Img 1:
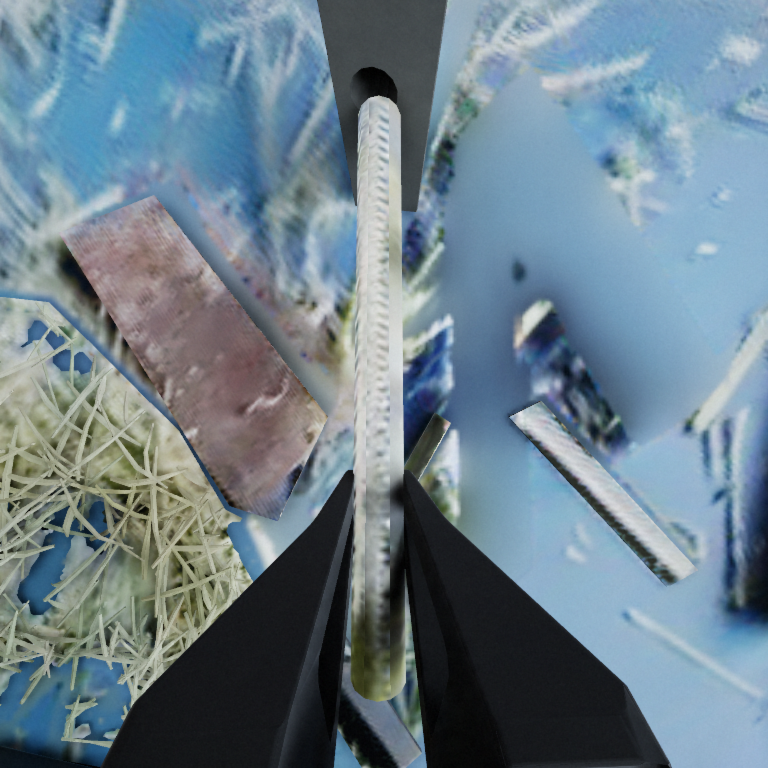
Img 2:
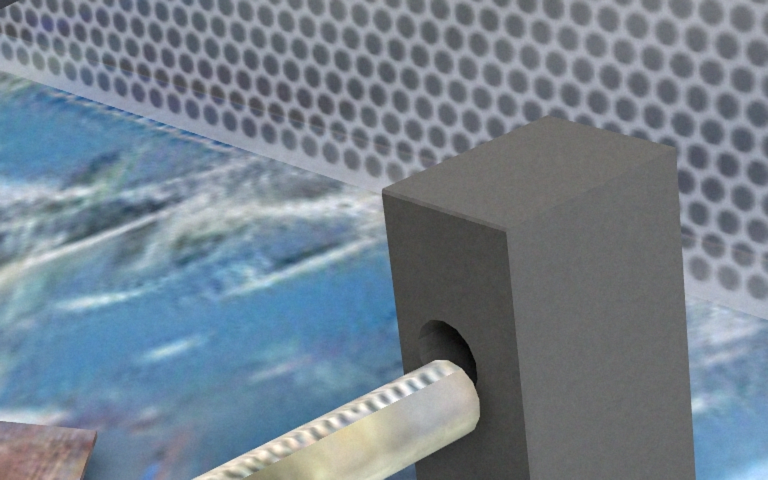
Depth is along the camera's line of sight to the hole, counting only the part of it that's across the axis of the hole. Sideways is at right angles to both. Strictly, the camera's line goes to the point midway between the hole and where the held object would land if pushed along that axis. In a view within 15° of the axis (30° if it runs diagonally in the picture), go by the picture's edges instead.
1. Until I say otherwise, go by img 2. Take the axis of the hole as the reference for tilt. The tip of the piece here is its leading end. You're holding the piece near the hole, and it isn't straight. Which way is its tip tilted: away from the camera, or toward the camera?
away
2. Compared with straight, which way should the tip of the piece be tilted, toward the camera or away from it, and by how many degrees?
Toward the camera, 9°
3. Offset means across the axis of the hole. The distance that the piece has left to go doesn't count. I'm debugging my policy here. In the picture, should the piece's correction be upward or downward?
Upward
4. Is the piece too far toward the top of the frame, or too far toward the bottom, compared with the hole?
Too far toward the bottom
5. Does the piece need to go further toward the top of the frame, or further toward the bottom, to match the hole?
Further toward the top
